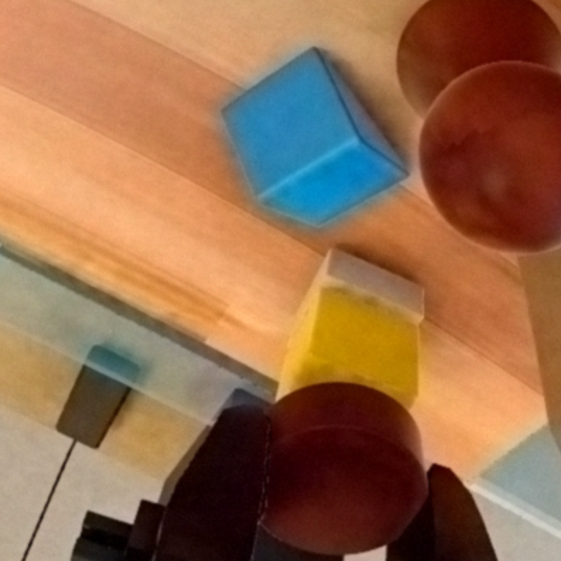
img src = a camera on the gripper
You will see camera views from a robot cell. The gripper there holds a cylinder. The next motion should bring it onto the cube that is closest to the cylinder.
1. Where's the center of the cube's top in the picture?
(341, 415)
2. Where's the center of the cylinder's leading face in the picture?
(337, 449)
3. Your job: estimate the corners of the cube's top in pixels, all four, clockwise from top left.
(308, 354), (421, 398), (369, 467), (267, 430)
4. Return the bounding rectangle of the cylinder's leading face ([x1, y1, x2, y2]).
[254, 379, 422, 509]
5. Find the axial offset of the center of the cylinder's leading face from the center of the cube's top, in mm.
7 mm
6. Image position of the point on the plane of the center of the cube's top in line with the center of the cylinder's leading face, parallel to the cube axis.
(340, 428)
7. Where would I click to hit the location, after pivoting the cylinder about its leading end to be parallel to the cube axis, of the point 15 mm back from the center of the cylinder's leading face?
(331, 499)
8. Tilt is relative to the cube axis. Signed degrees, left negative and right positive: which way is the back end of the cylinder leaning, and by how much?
+3°
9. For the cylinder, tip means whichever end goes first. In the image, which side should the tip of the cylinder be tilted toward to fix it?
Right
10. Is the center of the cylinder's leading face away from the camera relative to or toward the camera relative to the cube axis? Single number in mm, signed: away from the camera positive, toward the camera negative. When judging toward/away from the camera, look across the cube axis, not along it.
5
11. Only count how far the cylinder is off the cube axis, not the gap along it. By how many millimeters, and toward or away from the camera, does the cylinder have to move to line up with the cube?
5 mm toward the camera.
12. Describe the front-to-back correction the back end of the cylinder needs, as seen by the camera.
Leaning away from the camera
